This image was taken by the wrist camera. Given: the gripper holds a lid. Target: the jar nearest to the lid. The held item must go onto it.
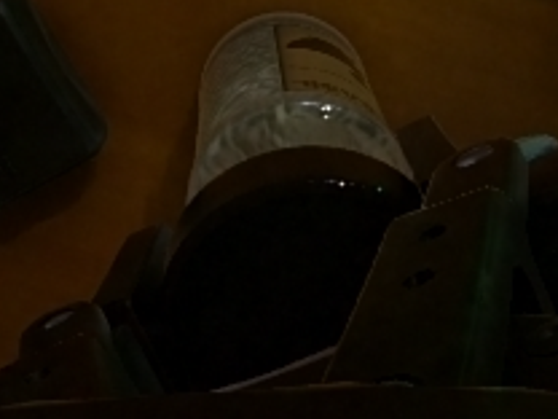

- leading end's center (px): (308, 275)
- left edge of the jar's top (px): (188, 227)
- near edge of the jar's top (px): (285, 105)
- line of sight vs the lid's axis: 30°
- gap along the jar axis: 32.1 mm
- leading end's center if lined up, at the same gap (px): (316, 299)
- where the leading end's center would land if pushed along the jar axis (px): (295, 190)
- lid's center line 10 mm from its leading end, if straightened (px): (313, 309)

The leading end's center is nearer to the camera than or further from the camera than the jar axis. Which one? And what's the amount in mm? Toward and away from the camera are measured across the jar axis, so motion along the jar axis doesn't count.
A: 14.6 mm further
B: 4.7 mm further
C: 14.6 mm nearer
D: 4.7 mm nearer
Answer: D

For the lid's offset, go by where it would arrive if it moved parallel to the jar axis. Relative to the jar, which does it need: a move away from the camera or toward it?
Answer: away
